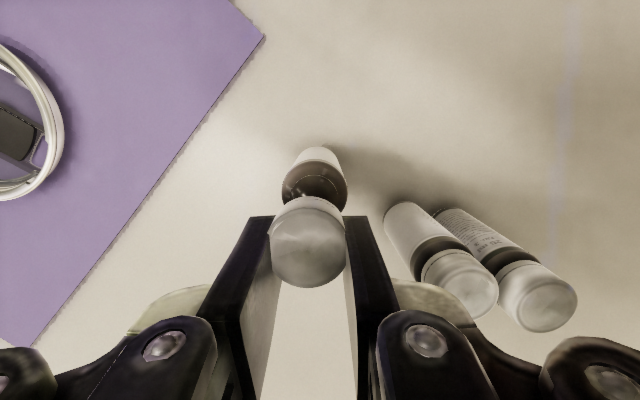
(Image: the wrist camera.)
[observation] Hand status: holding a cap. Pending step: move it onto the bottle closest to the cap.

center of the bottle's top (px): [313, 201]
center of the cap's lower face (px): [309, 232]
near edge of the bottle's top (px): [316, 177]
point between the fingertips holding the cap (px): [310, 246]
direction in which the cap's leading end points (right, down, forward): [0.01, -0.22, 0.98]
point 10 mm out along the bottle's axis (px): [312, 211]
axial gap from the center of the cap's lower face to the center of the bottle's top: 12.4 mm
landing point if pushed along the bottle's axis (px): [311, 217]
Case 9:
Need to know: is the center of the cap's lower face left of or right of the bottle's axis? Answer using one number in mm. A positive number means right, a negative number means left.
-0.4
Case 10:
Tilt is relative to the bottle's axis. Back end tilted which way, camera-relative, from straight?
Toward the camera.
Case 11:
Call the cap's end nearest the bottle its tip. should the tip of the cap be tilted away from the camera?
no
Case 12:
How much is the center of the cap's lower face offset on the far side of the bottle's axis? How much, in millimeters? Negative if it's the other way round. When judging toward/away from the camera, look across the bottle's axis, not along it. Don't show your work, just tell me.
5.7
